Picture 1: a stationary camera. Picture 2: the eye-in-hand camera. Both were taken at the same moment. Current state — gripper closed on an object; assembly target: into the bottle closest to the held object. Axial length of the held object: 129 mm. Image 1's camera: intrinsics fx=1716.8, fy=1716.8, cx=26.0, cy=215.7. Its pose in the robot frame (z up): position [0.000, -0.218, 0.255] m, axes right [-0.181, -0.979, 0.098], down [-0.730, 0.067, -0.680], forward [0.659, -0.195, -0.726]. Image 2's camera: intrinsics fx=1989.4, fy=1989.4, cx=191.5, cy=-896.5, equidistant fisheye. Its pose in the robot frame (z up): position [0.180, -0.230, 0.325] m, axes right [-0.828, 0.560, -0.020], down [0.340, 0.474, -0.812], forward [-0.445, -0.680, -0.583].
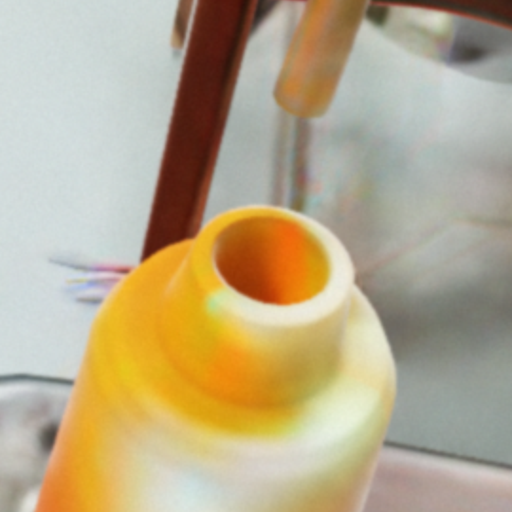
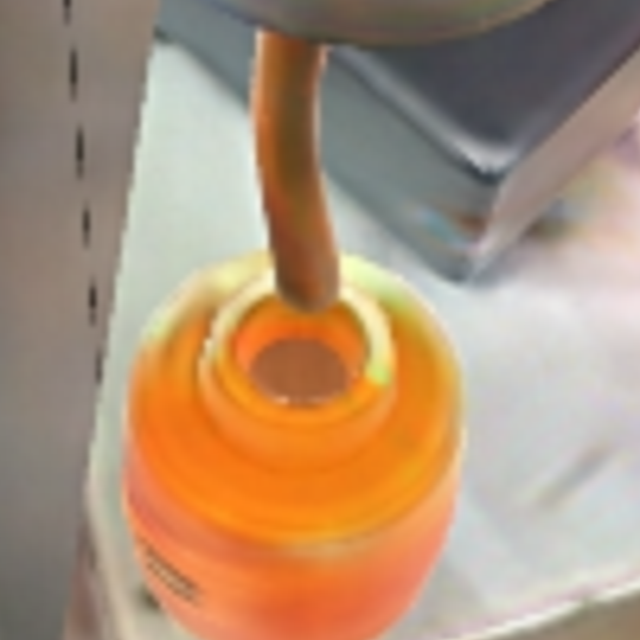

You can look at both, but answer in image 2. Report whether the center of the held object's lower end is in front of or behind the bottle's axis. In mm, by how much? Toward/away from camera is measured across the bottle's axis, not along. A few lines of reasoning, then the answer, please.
Image 2: leading end at (308, 287), bottle at (301, 344)
Image 1: leading end at (300, 103), bottle at (272, 260)
Let g be the gap along the axis, d the offset away from image 2's camera, and s the offset to the right in image 2
s ≈ 0.2 mm
In image 2 it looks 6.1 mm out along the axis: 0.32 g + 0.95 d = 6.1
In image 1 it looks 18.0 mm out along the axis: 0.69 g - 0.14 d - 0.71 s = 18.0
Solving: g = 25.8 mm, d = -2.3 mm
So: 2.3 mm in front

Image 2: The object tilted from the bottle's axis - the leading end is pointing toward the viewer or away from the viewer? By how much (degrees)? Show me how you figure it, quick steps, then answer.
If it were straight, the object would be seen about 20° from end-on
It's seen about 22° from end-on
Its back end leans 22 - 20 = 2° away from the viewer, so its leading end points toward the viewer
So: 2° toward
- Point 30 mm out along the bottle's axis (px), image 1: (327, 83)
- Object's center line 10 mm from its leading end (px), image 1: (321, 38)
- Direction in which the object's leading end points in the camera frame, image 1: [-0.12, 0.67, 0.74]
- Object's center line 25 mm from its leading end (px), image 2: (317, 189)
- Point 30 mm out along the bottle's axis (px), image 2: (309, 253)
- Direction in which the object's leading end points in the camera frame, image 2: [0.01, 0.83, 0.56]
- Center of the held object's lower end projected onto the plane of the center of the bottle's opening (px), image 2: (301, 361)
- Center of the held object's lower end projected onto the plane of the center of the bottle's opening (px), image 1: (255, 254)
